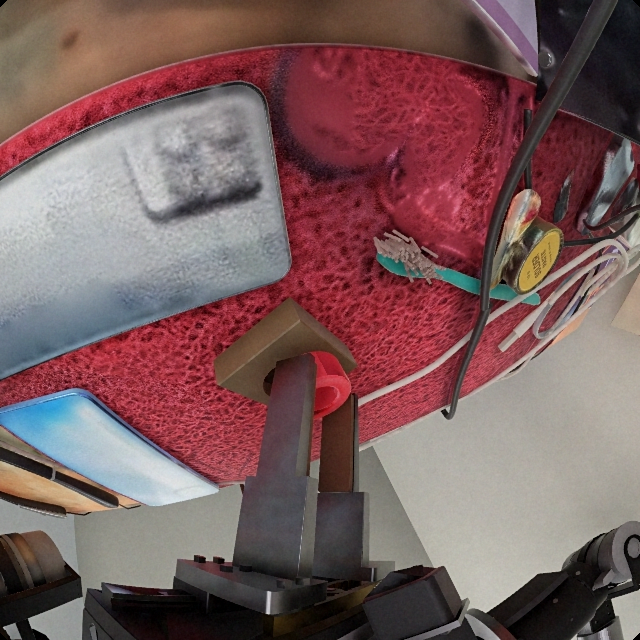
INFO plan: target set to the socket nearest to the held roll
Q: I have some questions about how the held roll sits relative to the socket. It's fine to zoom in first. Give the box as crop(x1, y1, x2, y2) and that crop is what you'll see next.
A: crop(250, 300, 410, 460)
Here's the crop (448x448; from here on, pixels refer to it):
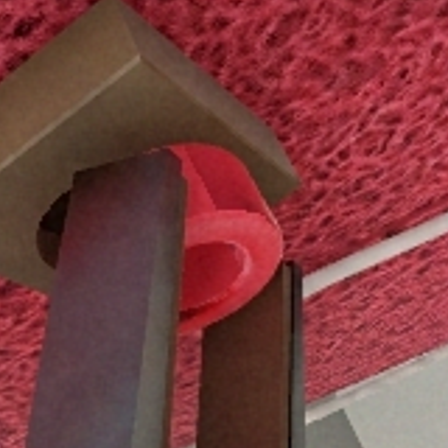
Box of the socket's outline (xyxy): [36, 160, 215, 277]
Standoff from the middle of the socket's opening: 1.5 mm
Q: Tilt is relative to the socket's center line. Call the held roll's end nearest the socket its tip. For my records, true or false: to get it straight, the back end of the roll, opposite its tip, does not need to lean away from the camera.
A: False
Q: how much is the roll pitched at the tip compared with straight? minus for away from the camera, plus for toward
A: -3°
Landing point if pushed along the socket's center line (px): (157, 202)
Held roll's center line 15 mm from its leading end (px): (193, 279)
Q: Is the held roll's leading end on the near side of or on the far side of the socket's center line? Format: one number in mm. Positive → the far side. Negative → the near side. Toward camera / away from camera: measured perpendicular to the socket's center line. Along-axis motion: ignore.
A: -2.4
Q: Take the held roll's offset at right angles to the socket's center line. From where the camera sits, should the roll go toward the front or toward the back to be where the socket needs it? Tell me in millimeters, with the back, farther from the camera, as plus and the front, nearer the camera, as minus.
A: +2.4 mm
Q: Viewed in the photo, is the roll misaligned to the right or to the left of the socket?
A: Right
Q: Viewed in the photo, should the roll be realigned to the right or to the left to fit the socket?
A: Left
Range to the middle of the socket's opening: 14.6 cm
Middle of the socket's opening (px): (127, 223)
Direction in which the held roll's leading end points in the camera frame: [-0.36, -0.61, 0.71]
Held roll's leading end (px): (160, 209)
